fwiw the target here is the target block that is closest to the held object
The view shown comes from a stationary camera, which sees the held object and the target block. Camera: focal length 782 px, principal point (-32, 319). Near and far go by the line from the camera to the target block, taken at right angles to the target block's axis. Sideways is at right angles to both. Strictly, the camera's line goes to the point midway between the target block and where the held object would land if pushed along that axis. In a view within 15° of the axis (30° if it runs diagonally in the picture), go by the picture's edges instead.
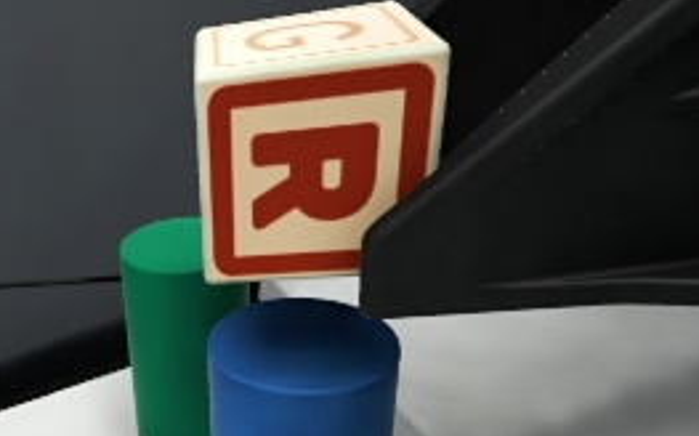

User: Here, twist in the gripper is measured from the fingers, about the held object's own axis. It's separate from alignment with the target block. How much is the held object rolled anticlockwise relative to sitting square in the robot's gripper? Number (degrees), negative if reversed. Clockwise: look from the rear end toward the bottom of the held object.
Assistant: -12
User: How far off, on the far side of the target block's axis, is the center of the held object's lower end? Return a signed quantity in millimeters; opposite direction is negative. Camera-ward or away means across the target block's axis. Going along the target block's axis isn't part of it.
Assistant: 0
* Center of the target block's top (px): (299, 339)
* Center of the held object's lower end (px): (300, 236)
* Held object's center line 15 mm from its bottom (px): (301, 138)
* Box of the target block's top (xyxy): [206, 295, 400, 391]
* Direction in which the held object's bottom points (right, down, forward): [0.19, 0.86, 0.47]
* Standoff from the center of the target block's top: 18 mm
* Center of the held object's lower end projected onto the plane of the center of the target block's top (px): (298, 339)
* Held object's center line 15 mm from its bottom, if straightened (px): (302, 138)
